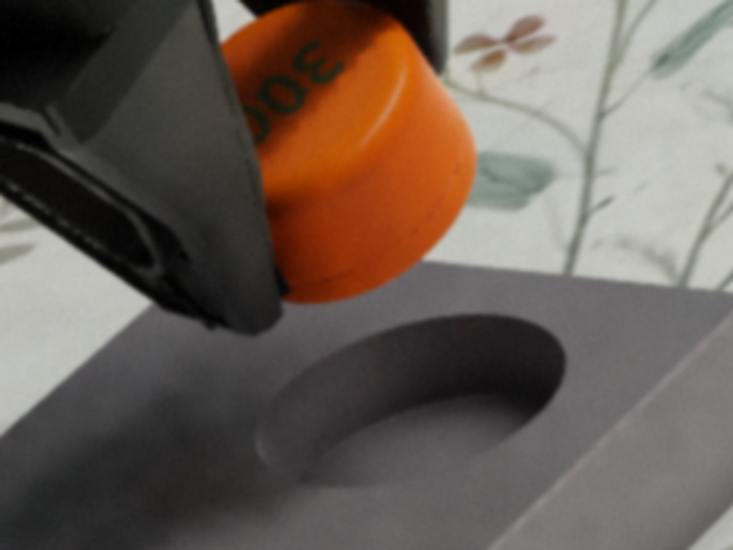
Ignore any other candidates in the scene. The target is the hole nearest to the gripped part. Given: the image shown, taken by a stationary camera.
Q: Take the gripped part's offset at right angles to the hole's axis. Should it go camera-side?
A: No.
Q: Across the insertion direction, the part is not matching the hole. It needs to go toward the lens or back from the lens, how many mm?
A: Back from the lens, 2 mm.
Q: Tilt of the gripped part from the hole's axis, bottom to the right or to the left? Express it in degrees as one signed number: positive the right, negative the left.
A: +12
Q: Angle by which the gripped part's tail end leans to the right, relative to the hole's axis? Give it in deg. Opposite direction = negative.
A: -12
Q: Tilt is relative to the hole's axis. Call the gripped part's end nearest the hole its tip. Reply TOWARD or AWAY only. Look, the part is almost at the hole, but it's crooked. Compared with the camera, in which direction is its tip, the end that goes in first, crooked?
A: AWAY
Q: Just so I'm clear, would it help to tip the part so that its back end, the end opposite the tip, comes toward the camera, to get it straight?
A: No
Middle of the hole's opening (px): (410, 399)
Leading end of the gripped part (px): (351, 195)
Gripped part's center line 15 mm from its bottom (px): (294, 111)
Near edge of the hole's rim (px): (433, 472)
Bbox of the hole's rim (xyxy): [255, 314, 564, 487]
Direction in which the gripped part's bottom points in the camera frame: [0.43, 0.59, 0.69]
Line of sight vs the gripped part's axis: 47°
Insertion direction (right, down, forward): [0.29, 0.84, 0.45]
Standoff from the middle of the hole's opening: 27 mm
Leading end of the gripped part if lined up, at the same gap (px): (343, 189)
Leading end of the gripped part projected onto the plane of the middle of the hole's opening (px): (418, 405)
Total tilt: 21°
